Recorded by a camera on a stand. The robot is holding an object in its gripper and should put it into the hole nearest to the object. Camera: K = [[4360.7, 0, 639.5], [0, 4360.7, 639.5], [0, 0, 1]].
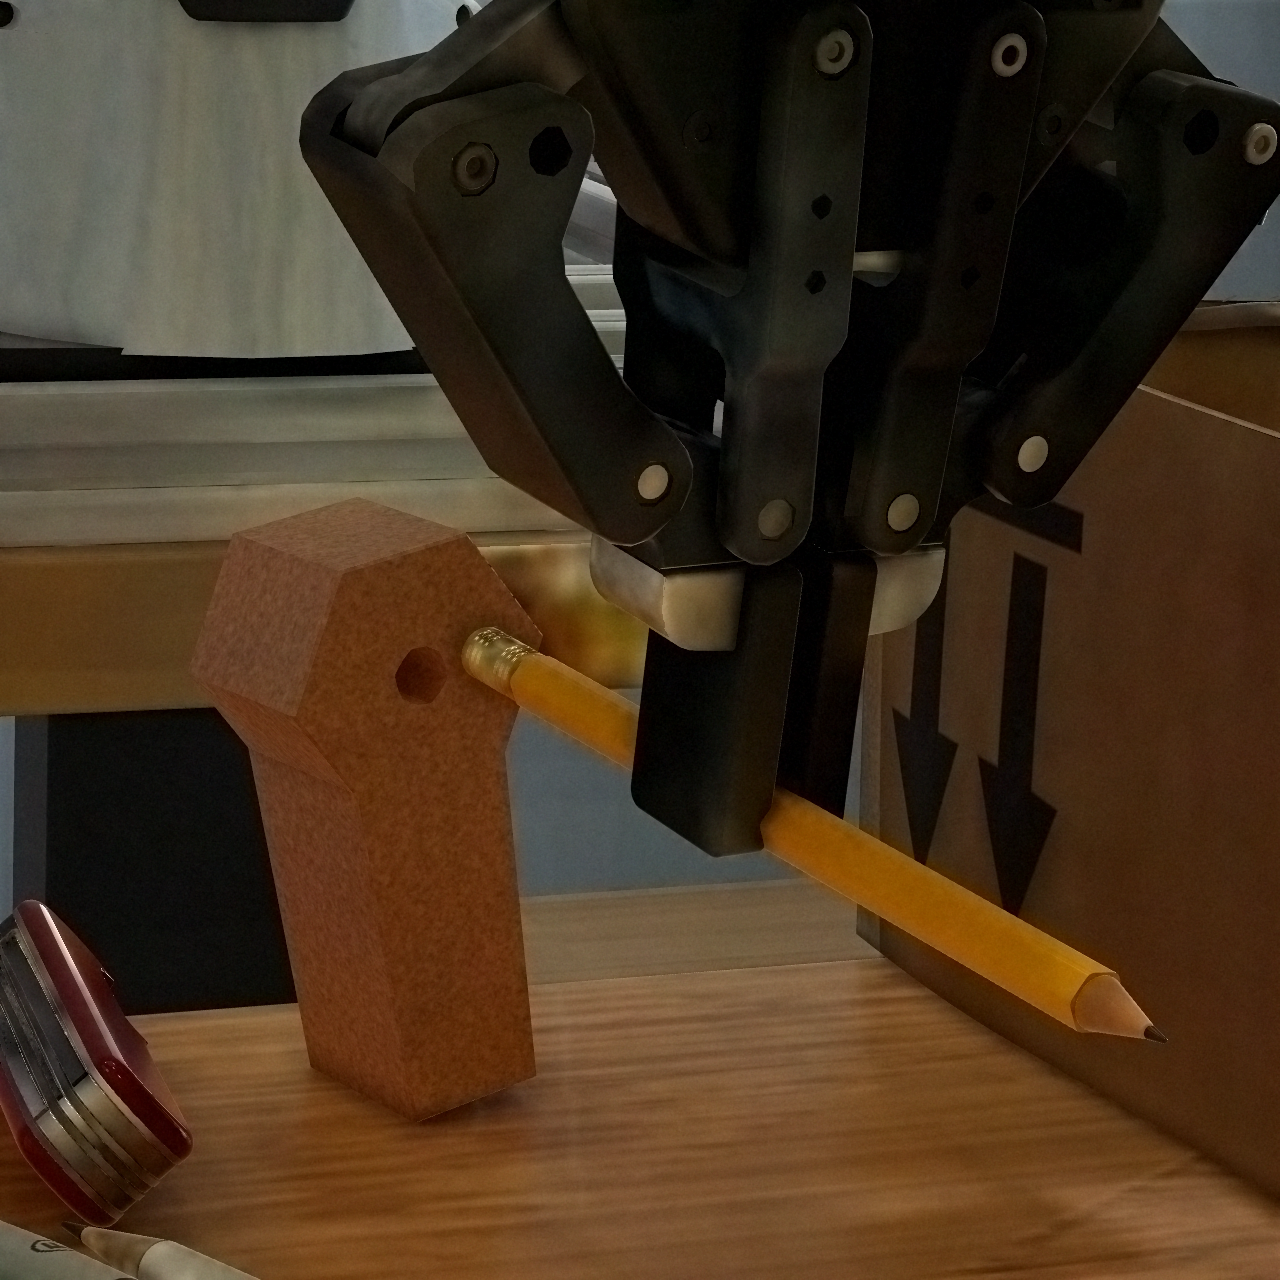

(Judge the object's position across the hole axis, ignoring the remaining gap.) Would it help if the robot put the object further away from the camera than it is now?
Yes

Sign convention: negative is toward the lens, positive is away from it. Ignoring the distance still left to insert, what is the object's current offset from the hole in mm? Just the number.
-3

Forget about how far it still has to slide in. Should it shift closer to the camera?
No

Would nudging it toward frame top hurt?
Yes

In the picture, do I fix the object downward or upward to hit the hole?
Fix it downward in the picture.

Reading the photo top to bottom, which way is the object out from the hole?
Toward the top

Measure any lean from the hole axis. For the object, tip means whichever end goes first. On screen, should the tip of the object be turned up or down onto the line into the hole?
down
